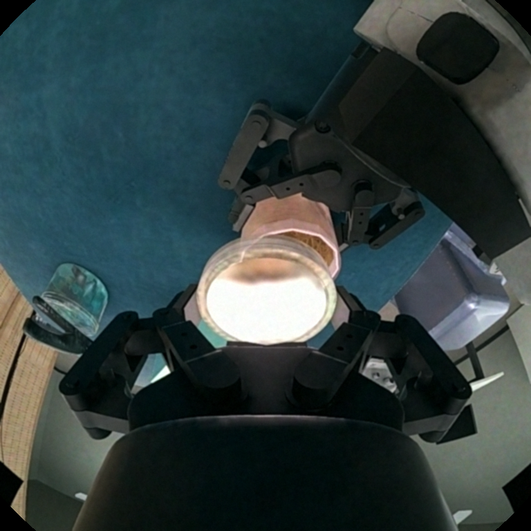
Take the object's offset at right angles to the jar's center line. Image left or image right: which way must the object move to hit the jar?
Image right

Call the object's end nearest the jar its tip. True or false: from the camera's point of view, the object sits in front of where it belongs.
True

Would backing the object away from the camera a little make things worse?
No

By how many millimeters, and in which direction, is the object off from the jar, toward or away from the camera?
11 mm toward the camera

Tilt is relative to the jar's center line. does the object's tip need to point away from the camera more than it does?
no

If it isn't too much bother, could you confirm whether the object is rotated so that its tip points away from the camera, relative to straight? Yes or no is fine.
Yes
